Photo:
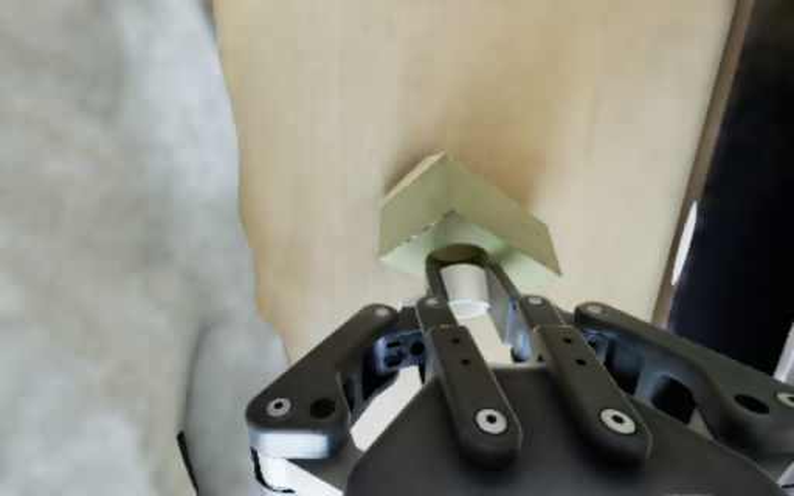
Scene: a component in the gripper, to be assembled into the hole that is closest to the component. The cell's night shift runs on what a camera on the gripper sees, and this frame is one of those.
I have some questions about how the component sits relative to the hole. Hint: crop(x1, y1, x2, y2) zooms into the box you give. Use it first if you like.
crop(370, 210, 530, 370)
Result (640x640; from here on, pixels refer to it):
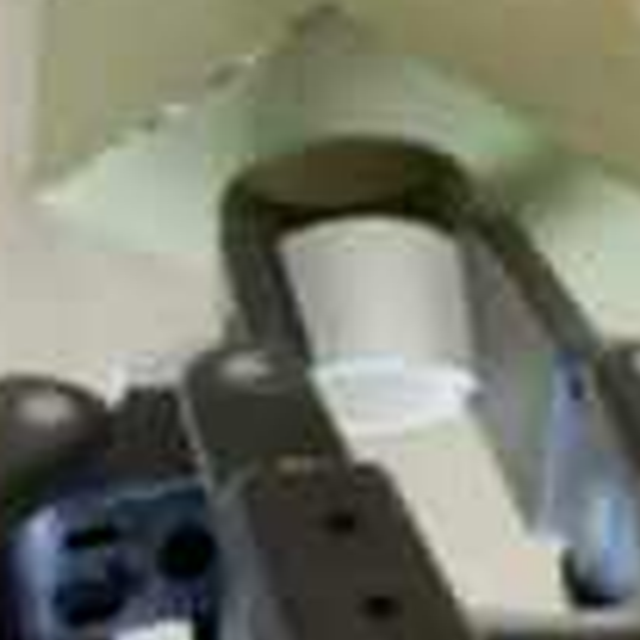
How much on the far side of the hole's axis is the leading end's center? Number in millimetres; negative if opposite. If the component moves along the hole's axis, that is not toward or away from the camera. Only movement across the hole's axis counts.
7.3
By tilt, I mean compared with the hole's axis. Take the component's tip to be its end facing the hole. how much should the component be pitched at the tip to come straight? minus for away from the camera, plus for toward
-6°
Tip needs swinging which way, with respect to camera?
Away from the camera.
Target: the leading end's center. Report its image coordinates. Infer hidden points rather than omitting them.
(351, 258)
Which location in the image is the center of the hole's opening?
(345, 208)
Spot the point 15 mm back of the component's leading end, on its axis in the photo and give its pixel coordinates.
(364, 370)
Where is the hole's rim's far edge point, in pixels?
(351, 269)
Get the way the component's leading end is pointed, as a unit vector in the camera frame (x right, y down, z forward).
[-0.02, -0.88, 0.48]
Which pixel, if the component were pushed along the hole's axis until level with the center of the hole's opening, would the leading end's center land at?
(349, 237)
